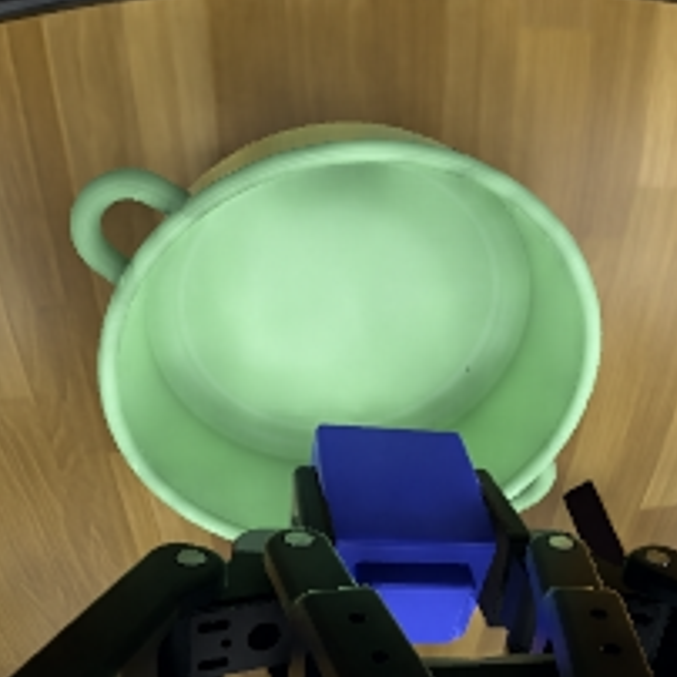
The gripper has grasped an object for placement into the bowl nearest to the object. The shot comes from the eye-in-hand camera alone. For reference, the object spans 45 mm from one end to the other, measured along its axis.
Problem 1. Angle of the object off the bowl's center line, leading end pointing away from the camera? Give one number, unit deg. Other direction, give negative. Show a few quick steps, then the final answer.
If it were straight, the object would be seen about 45° from end-on
It's seen about 41° from end-on
Its tail end leans 45 - 41 = 4° nearer to the camera, so its leading end points further from the camera
Answer: +4

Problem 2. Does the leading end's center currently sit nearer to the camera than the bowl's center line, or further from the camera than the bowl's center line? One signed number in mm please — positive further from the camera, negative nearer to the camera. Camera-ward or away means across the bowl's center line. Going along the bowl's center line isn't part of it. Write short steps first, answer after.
Leading end at [378, 476], bowl at [358, 394]
Gap along the axis ≈ 42.9 mm
Pushed straight in, it lands at [356, 374]
Its miss has a component of 20.0 px nearer to the camera
Scale that way ≈ 2.65 px/mm
Offset = 20.0 / 2.65 = 7.5 mm
Answer: -7.5

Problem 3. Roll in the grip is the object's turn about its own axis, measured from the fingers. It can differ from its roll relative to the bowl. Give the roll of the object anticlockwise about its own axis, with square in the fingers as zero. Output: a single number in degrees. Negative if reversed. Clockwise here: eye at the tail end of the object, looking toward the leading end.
-3
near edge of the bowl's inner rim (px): [305, 168]
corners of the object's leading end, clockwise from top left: [315, 419], [461, 429], [431, 525], [299, 520]
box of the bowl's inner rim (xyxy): [114, 161, 588, 551]
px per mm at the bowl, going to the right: 3.3
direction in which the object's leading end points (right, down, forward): [-0.03, -0.60, 0.80]
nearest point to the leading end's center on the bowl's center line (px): [380, 497]
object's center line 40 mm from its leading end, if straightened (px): [404, 607]
